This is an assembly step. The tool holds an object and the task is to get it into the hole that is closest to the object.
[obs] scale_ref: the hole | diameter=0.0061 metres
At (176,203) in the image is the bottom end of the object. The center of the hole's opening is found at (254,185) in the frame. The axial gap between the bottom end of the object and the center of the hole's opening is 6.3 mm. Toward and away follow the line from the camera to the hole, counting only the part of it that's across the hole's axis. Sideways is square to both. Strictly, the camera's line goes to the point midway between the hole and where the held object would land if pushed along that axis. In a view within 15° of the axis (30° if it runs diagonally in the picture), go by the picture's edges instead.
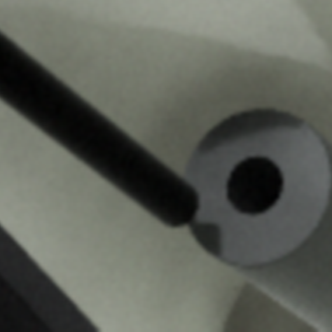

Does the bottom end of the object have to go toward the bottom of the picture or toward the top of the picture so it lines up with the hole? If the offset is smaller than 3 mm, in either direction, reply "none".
Up

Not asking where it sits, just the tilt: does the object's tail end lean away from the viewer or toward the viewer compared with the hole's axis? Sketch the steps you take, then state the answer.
Leading end at (176,203)
30 mm back along its center line: (41,98)
If it were straight, that would be at (27,97)
The difference has a component of 11.8 px toward the viewer
At about 9.04 px/mm, that's 11.8 / 9.04 = 1.3 mm
Its tail end leans asin(1.3 / 30) = 2° that way, so its leading end points away from the viewer
Answer: Toward

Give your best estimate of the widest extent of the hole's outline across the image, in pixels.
61

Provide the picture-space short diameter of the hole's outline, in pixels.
54

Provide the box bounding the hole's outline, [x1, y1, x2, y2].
[226, 156, 282, 214]

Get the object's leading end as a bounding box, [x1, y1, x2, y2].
[153, 180, 198, 227]

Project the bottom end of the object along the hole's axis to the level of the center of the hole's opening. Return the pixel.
(204,223)
